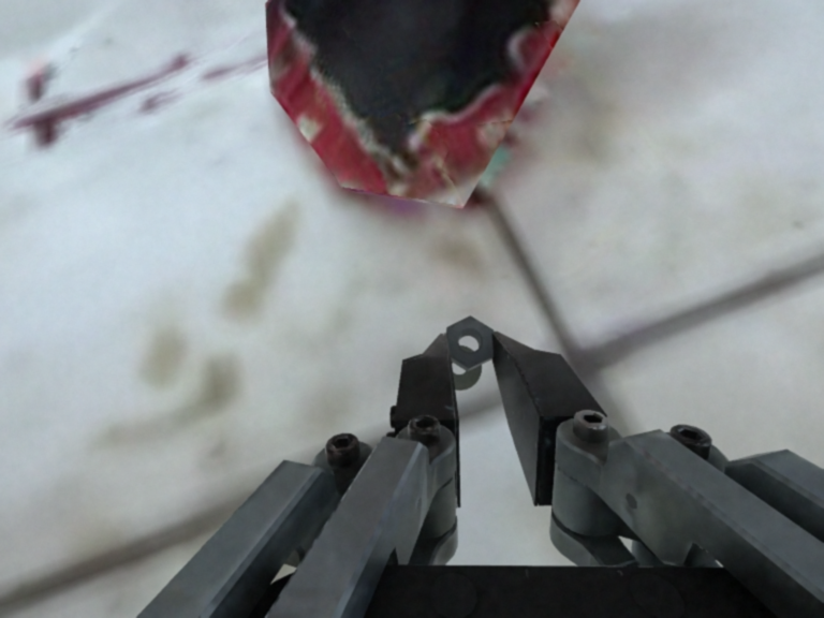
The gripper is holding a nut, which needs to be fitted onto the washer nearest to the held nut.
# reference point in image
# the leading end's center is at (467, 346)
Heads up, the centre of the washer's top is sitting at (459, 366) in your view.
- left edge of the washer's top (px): (436, 367)
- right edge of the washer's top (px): (482, 366)
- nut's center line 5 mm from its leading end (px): (469, 343)
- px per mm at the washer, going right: 2.9
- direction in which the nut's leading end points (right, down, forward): [0.06, 0.30, 0.95]
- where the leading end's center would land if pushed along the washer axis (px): (466, 352)
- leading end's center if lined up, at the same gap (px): (460, 361)
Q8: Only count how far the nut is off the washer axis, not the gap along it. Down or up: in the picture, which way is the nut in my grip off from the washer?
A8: up
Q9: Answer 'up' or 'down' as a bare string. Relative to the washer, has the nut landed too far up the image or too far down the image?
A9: up
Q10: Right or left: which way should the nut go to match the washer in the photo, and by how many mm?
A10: Left, 3 mm
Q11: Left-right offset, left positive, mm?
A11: -3 mm
